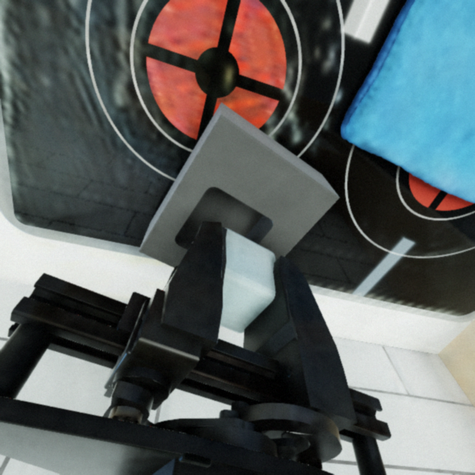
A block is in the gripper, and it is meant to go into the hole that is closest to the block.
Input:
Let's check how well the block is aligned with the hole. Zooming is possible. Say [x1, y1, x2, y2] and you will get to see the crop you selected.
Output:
[140, 160, 320, 340]
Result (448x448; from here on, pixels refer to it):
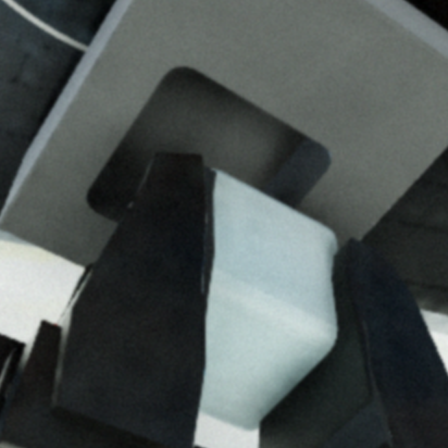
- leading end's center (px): (234, 245)
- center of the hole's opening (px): (207, 180)
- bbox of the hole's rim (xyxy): [78, 57, 340, 280]
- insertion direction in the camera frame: [-0.04, -0.55, 0.83]
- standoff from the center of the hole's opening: 0.45 cm
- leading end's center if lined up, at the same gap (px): (207, 196)
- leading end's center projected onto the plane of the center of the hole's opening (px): (234, 228)
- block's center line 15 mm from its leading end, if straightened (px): (238, 309)

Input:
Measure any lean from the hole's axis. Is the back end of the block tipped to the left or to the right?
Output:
left

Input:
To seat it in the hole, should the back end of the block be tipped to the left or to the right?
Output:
right

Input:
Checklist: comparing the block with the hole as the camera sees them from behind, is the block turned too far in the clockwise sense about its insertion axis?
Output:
No

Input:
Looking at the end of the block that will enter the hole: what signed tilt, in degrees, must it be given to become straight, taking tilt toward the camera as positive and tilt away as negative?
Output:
-3°

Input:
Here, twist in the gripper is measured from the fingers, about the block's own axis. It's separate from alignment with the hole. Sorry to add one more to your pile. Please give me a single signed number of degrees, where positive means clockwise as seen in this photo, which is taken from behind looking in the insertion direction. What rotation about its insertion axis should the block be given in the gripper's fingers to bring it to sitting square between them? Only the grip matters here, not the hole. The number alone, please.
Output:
-2

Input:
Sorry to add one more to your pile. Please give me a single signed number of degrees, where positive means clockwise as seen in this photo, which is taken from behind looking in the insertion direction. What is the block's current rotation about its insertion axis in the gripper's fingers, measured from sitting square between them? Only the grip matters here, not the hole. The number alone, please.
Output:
2

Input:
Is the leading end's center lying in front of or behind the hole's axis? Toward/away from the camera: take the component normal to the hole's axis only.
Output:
behind

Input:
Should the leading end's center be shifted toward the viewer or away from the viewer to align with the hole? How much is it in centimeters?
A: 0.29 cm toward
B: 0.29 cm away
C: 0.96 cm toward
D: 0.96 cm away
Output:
C
